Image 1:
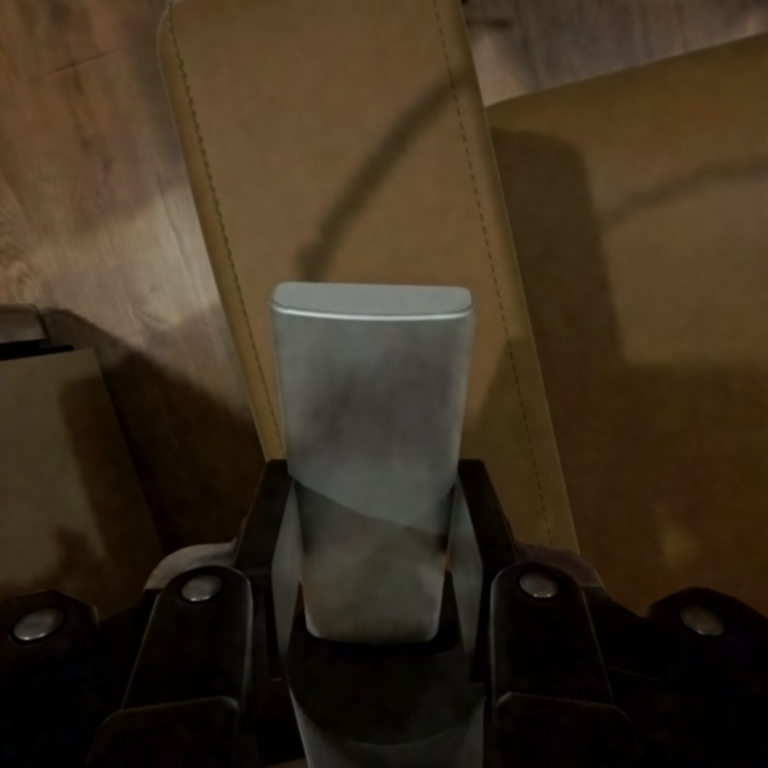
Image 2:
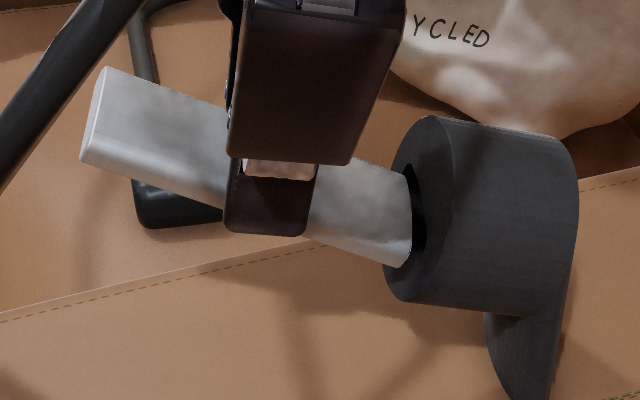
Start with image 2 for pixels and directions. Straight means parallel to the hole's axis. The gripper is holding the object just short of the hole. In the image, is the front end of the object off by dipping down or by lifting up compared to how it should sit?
down

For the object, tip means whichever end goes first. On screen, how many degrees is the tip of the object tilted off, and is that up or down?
10°, down

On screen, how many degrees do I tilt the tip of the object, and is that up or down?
10°, up

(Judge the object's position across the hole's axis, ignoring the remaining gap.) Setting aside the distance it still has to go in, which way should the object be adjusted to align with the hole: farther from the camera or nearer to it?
Farther

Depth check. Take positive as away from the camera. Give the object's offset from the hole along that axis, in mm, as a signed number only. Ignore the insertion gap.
-3.1

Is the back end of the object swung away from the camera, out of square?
No

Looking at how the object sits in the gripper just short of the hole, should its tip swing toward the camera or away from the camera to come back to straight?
Its tip should swing 2° toward the camera.

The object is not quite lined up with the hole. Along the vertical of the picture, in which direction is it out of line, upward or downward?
Downward

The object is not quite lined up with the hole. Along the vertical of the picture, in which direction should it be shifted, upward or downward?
Upward

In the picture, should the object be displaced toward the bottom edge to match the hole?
No
